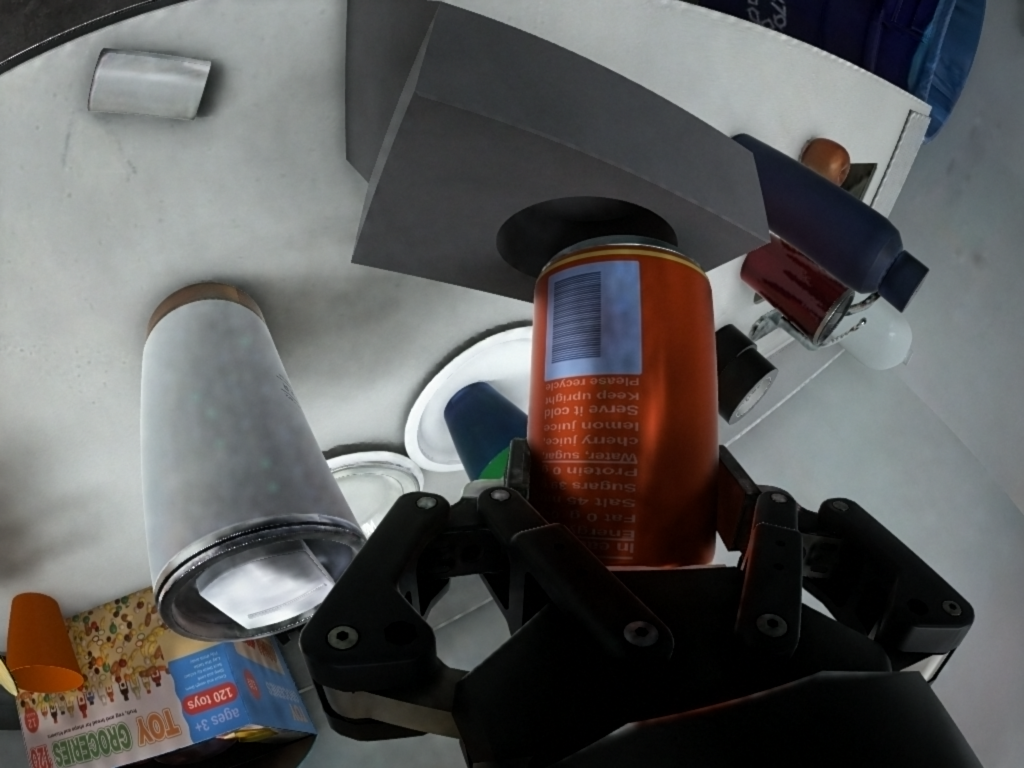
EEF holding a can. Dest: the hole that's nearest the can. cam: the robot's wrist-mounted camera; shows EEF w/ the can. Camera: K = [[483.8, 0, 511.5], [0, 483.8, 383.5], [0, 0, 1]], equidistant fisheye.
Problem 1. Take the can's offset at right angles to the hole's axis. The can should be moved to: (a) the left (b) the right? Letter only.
a

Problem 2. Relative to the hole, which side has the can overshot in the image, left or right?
Right

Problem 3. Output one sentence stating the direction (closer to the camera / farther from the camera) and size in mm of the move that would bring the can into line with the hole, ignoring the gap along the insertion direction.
Move it 6.8 mm closer to the camera.

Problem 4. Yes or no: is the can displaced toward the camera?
No

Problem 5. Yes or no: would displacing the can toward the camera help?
Yes
